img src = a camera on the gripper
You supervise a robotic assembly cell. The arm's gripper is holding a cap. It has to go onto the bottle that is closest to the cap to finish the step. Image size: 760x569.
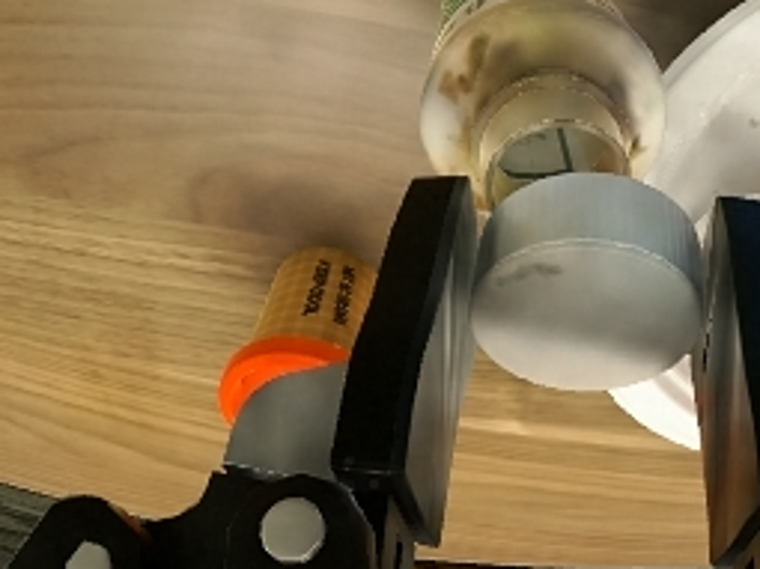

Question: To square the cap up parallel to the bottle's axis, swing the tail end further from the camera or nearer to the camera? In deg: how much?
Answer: Nearer, 6°
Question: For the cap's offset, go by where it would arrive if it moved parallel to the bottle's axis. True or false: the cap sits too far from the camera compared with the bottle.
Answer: True
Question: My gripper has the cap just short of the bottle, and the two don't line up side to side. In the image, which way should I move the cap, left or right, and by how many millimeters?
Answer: Left, 2 mm
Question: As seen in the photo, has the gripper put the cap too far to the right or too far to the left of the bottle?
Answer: It has put it too far to the right.
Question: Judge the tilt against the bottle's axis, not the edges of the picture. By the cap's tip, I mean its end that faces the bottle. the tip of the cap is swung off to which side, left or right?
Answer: right
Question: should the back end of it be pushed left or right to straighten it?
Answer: right
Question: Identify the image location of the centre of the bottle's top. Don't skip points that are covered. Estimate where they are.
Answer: (558, 187)
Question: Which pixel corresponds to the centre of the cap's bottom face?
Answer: (589, 257)
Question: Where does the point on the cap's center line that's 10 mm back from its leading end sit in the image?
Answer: (586, 320)
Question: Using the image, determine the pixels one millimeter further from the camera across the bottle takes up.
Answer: 6.0
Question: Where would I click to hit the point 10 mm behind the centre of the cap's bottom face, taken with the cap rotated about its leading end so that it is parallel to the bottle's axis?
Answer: (602, 311)
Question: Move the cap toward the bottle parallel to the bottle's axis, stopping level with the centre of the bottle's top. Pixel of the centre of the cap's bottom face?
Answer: (573, 190)
